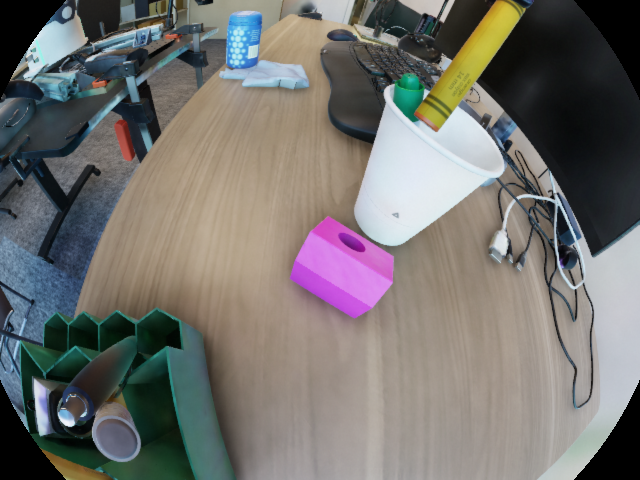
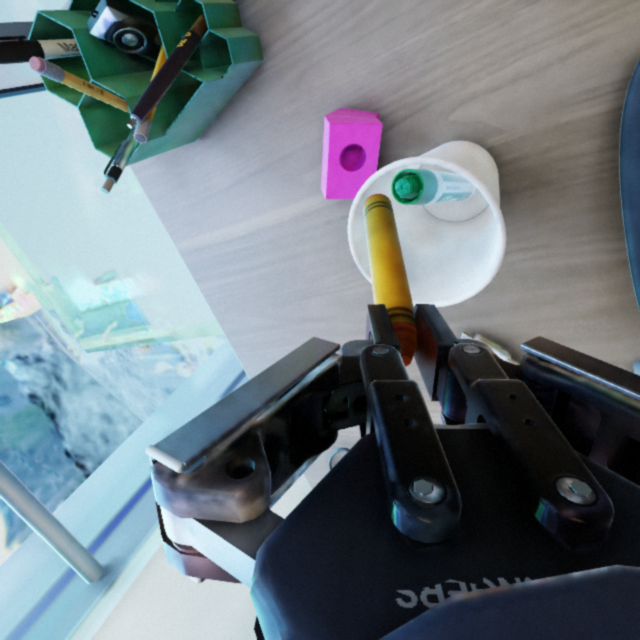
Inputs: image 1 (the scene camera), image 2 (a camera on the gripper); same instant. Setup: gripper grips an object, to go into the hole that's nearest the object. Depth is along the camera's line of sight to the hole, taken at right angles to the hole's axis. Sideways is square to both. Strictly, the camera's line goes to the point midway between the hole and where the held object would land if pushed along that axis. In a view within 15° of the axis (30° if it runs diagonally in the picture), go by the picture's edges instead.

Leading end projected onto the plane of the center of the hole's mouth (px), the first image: (352, 244)
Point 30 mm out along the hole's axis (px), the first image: (378, 200)

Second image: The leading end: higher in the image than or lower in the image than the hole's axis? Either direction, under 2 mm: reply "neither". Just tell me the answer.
neither
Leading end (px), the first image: (425, 123)
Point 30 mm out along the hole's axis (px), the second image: (362, 172)
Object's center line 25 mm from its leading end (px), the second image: (381, 230)
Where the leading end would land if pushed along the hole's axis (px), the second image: (348, 159)

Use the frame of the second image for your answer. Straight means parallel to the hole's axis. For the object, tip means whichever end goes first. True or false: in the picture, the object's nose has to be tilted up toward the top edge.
False

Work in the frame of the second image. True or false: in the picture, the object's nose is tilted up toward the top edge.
True
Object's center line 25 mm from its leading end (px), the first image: (450, 88)
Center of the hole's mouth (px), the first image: (352, 242)

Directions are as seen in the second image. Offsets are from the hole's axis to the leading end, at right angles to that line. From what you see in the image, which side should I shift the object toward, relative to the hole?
The right

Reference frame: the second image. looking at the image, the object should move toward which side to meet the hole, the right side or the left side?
the right side
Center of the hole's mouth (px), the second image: (352, 158)
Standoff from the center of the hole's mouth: 80.5 mm
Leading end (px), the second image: (377, 206)

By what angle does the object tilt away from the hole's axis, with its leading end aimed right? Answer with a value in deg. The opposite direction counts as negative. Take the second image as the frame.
9

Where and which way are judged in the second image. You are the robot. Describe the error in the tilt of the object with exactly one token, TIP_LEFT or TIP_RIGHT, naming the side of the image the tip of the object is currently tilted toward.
TIP_RIGHT

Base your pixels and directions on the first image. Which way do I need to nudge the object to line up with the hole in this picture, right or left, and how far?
Left, 1.0 mm

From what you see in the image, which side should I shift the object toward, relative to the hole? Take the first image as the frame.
The left

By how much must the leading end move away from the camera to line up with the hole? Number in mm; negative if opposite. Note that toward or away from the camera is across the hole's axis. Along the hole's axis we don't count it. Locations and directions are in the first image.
3.0

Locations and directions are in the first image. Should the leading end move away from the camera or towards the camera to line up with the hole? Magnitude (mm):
3.0 mm away
